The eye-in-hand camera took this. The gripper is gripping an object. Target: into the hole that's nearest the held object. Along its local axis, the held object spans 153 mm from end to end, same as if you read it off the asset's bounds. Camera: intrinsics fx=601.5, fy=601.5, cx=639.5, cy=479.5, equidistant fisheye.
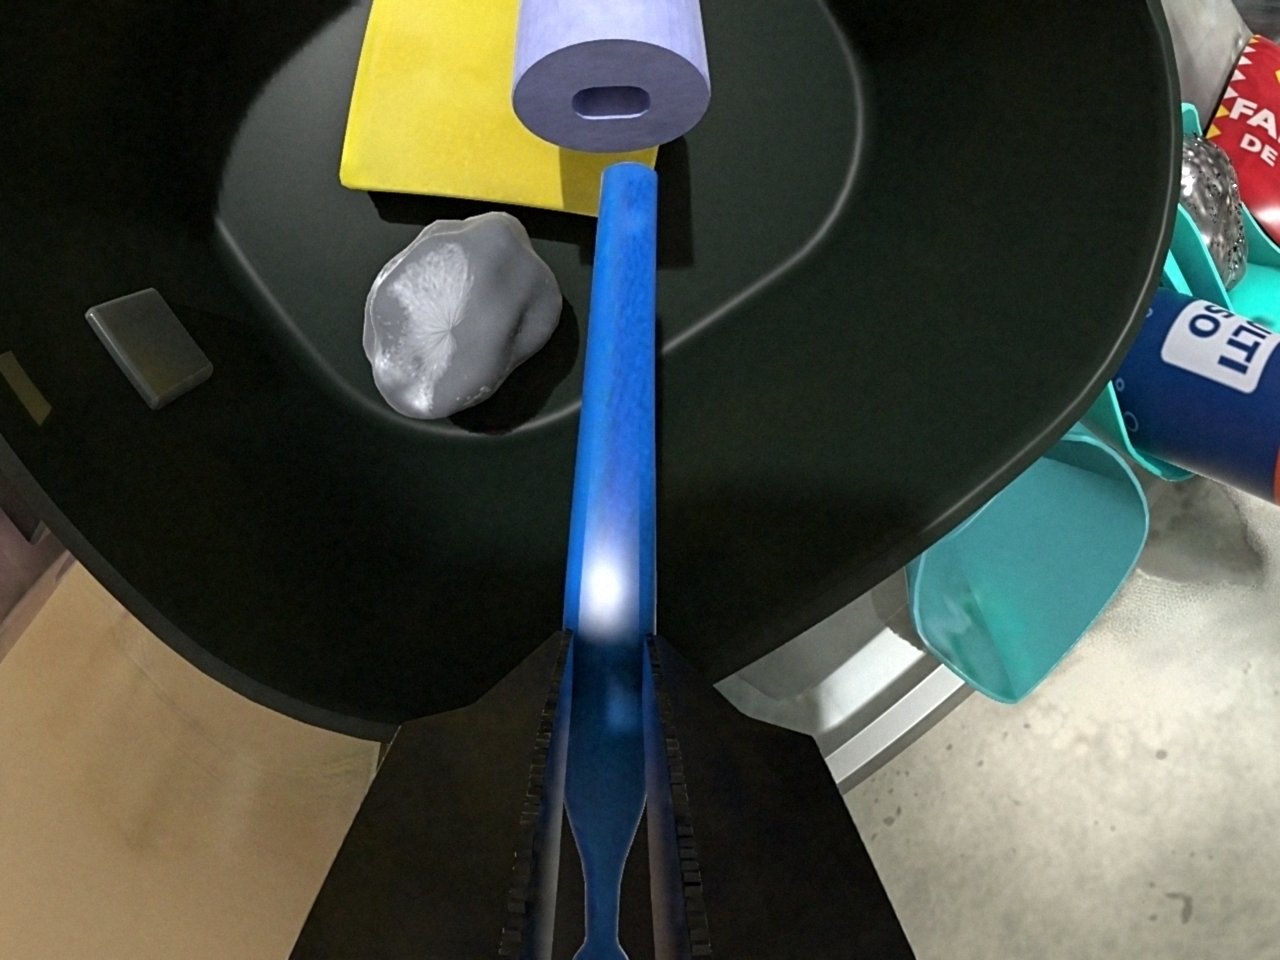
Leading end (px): (629, 168)
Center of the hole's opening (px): (611, 102)
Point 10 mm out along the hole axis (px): (612, 148)
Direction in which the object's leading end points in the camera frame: [0.03, -0.99, 0.10]
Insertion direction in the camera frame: [-0.04, -1.00, 0.04]
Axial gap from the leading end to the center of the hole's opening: 1.38 cm
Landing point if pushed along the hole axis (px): (627, 104)
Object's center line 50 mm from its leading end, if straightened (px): (641, 476)
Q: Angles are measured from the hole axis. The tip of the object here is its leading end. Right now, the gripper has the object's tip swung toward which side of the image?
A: Right
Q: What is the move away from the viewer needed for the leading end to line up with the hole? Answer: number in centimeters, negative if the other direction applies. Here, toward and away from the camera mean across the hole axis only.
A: -0.05
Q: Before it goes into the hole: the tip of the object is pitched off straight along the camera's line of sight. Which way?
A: Away from the lens
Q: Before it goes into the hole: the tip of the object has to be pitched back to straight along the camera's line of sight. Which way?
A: Toward the lens
